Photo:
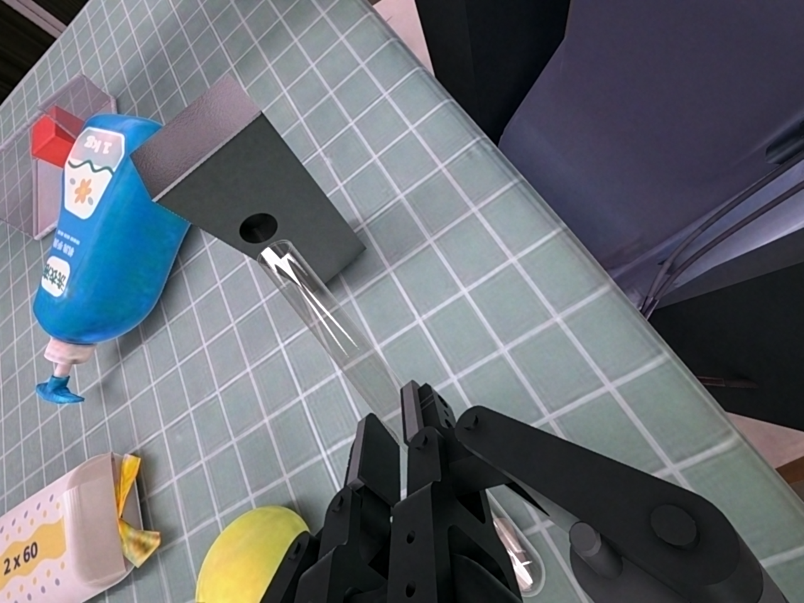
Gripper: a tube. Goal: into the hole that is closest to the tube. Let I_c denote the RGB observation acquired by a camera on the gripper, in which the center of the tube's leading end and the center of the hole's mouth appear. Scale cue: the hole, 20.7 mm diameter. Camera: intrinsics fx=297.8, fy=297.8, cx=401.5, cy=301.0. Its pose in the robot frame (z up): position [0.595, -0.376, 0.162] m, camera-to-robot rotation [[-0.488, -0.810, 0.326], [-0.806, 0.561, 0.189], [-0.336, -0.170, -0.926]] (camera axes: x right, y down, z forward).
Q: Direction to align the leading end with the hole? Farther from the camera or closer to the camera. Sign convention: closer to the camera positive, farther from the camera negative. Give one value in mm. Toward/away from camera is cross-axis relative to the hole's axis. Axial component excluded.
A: -3.5

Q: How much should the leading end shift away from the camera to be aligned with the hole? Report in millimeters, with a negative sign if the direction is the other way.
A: 3.5

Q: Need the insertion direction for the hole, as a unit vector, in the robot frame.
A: [0.99, 0.14, 0.00]

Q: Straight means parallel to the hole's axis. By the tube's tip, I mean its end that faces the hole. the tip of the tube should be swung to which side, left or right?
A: right

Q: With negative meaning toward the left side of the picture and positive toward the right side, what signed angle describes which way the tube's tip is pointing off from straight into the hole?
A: -4°

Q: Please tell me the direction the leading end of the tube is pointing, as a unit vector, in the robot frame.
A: [0.96, 0.10, 0.25]

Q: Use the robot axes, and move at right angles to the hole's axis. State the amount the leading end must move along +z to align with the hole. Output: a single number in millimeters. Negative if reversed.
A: -3.3

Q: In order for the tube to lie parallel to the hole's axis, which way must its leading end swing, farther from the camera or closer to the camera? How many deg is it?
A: Farther, 14 degrees
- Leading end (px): (274, 252)
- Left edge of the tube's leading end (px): (257, 263)
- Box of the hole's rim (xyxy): [239, 213, 277, 243]
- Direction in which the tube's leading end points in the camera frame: [-0.63, -0.77, 0.10]
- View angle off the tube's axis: 63 degrees
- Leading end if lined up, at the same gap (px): (277, 256)
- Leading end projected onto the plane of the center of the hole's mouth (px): (255, 225)
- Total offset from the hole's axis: 3.5 mm
